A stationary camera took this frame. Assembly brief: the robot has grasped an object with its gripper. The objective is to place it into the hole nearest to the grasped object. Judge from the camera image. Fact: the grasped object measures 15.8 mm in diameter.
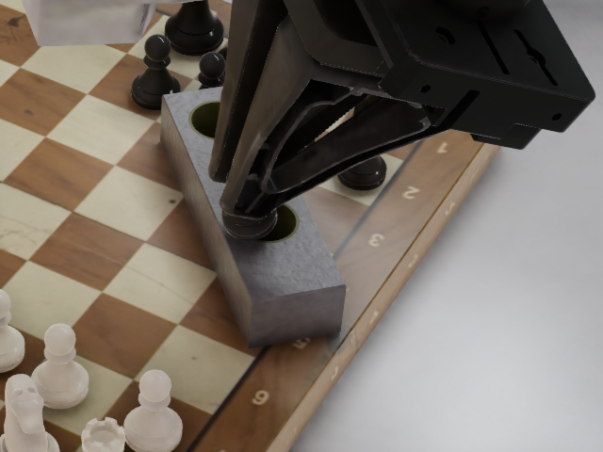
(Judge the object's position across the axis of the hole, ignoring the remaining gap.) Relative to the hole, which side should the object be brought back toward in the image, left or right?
Right

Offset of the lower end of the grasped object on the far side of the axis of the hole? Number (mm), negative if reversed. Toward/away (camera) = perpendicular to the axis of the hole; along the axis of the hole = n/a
-5.2

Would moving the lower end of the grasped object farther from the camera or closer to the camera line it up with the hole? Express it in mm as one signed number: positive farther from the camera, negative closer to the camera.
5.2

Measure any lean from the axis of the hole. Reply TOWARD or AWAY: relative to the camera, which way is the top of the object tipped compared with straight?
TOWARD

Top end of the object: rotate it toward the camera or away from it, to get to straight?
Away

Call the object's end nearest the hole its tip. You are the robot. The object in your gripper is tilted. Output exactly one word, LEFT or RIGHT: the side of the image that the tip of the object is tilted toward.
RIGHT

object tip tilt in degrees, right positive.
10
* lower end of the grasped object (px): (250, 218)
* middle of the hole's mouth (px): (266, 220)
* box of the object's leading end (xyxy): [223, 195, 277, 241]
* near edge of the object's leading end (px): (249, 241)
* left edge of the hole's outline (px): (235, 217)
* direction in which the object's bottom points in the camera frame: [0.11, 0.54, 0.83]
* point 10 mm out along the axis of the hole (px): (268, 194)
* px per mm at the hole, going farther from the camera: 2.3
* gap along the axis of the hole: 4.9 mm
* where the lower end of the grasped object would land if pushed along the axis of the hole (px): (249, 231)
